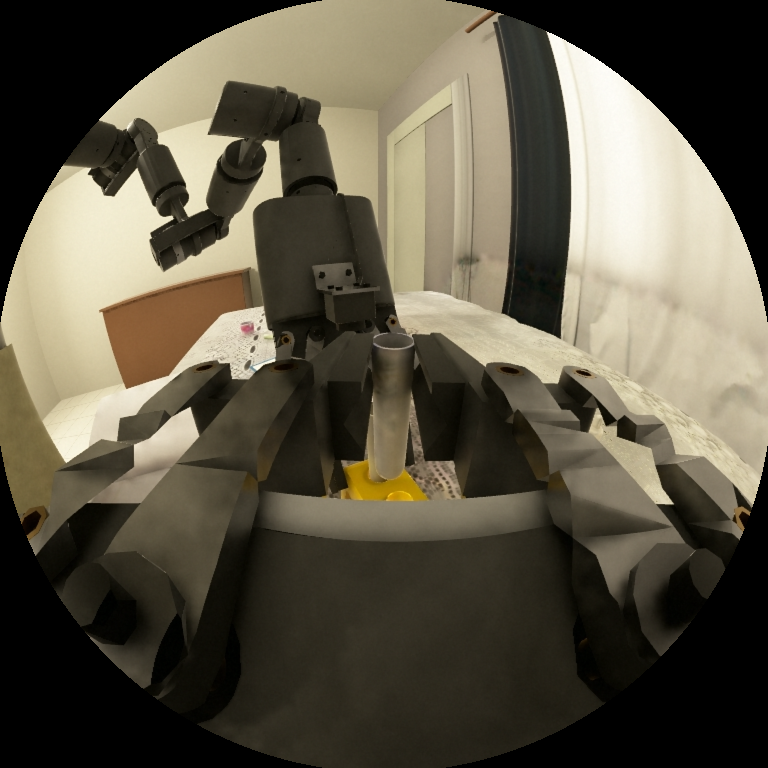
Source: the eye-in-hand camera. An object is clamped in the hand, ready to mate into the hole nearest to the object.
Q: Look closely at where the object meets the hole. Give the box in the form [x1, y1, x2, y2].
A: [290, 340, 490, 540]
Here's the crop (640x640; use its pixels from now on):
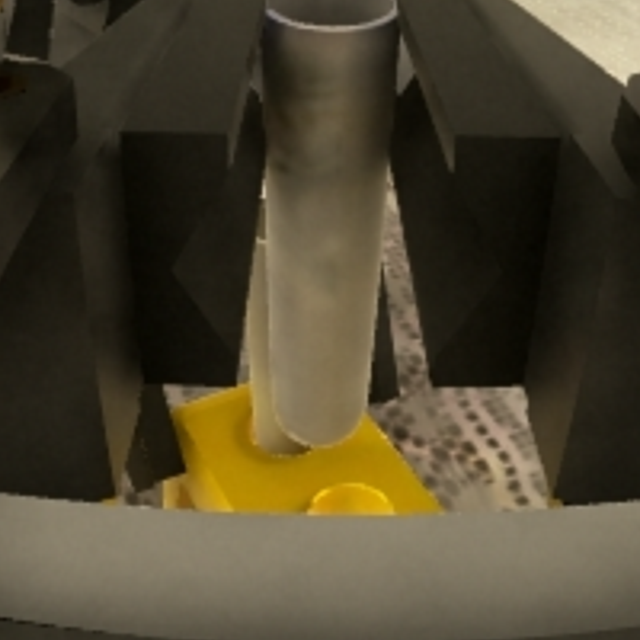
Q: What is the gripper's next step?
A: Swing the object's upper end 3 degrees away from the camera, pivoting on its leading end. Shift the object 6.6 mm right. Then push it straight in.
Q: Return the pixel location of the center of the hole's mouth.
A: [351, 516]
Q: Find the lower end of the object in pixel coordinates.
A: [318, 422]
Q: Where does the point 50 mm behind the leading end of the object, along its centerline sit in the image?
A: [326, 182]
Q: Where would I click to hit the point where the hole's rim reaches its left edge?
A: [309, 515]
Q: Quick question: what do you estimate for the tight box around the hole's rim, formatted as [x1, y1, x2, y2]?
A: [310, 485, 392, 550]
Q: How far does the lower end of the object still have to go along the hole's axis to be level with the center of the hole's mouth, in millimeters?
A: 27.7 mm
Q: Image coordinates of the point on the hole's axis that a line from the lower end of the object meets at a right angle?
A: [357, 422]
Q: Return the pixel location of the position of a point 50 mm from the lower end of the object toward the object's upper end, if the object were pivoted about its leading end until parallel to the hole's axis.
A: [323, 171]
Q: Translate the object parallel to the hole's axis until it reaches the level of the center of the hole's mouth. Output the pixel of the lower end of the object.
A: [316, 516]
